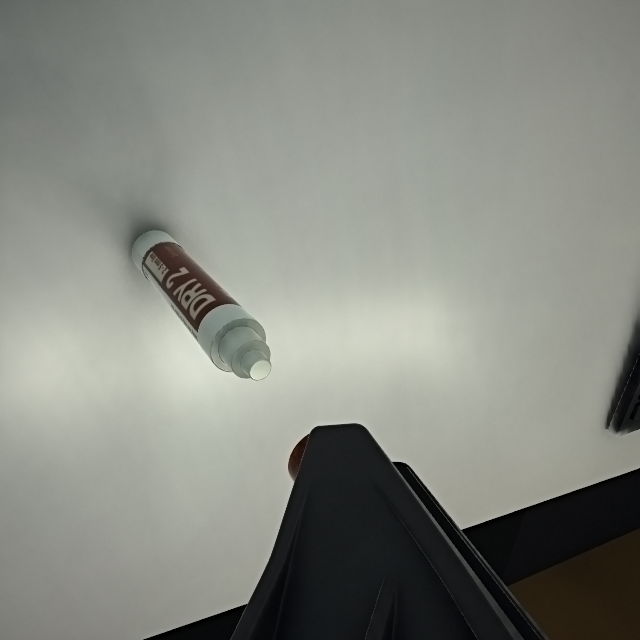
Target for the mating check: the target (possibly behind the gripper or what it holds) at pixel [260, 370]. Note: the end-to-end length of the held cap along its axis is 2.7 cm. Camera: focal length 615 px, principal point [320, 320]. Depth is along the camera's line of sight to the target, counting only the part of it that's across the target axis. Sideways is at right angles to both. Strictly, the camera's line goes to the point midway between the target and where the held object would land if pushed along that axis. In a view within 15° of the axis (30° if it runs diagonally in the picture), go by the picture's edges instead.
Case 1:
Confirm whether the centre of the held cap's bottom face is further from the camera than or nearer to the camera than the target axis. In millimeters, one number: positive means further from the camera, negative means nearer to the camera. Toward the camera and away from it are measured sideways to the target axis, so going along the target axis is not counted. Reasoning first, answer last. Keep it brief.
Leading end at [316, 456], target at [260, 370]
Gap along the axis ≈ 32.5 mm
Pushed straight on, it lands at [255, 386]
Its miss has a component of 9.3 px further from the camera
Scale that way ≈ 2.95 px/mm
Offset = 9.3 / 2.95 = 3.2 mm
Answer: 3.2
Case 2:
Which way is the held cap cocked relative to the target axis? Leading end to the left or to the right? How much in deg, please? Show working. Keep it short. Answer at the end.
Leading end at [316, 456]
10 mm back along its center line: [339, 483]
If it were straight, that would be at [340, 483]
The difference has a component of 0.7 px to the left
At about 4.8 px/mm, that's 0.7 / 4.8 = 0.1 mm
Its tail end leans asin(0.1 / 10) = 1° that way, so its leading end points to the right
Answer: 1° right
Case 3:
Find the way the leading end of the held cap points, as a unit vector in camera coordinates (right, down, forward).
[-0.49, -0.40, 0.77]
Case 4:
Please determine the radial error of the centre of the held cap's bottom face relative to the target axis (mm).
4.9
